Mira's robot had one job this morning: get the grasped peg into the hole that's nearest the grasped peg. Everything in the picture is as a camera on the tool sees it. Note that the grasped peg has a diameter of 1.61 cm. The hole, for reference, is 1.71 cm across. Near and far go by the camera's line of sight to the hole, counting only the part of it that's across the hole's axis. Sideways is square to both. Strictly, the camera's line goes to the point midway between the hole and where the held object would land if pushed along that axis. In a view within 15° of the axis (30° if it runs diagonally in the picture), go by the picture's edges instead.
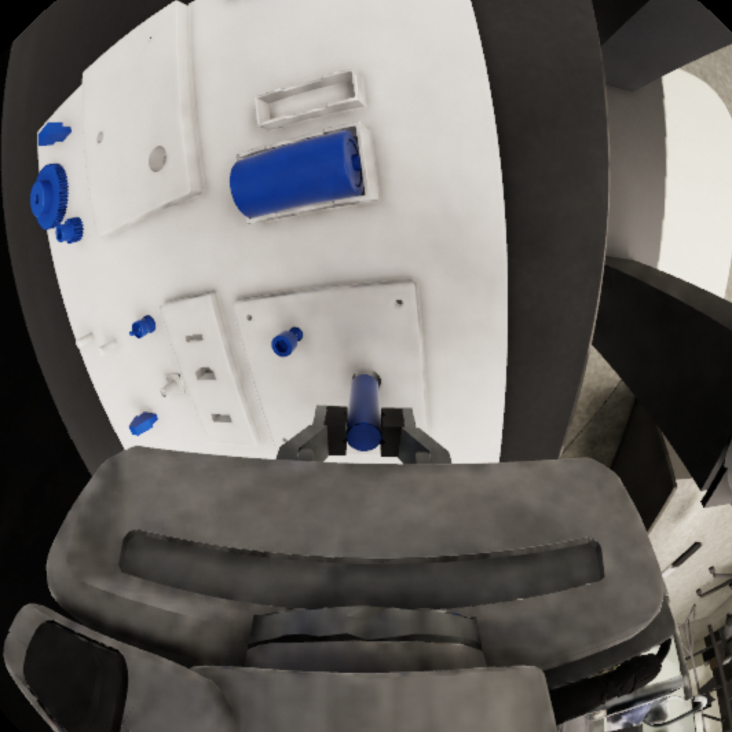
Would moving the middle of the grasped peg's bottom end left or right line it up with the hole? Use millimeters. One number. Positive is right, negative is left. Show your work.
Leading end at (364, 386), hole at (366, 382)
Gap along the axis ≈ 4.6 mm
Pushed straight in, it lands at (366, 382)
Its miss has a component of 0.1 px left
Scale that way ≈ 1.72 px/mm
Offset = 0.1 / 1.72 = 0.1 mm
Answer: 0.1
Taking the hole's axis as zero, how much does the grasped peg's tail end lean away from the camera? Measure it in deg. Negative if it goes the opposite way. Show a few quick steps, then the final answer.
Leading end at (364, 386)
30 mm back along its center line: (364, 415)
If it were straight, that would be at (350, 415)
The difference has a component of 5.3 px toward the camera
At about 1.61 px/mm, that's 5.3 / 1.61 = 3.3 mm
Its tail end leans asin(3.3 / 30) = 6° that way, so its leading end points away from the camera
Answer: -6
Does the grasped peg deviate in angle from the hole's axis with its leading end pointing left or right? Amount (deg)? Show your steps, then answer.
Leading end at (364, 386)
30 mm back along its center line: (364, 415)
If it were straight, that would be at (350, 415)
The difference has a component of 11.9 px right
At about 2.02 px/mm, that's 11.9 / 2.02 = 5.9 mm
Its tail end leans asin(5.9 / 30) = 11° that way, so its leading end points left
Answer: 11° left
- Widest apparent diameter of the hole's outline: 30 px
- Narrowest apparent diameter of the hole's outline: 25 px
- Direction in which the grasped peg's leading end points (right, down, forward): [-0.03, -0.46, 0.89]
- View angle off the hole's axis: 31°
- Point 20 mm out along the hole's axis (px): (358, 399)
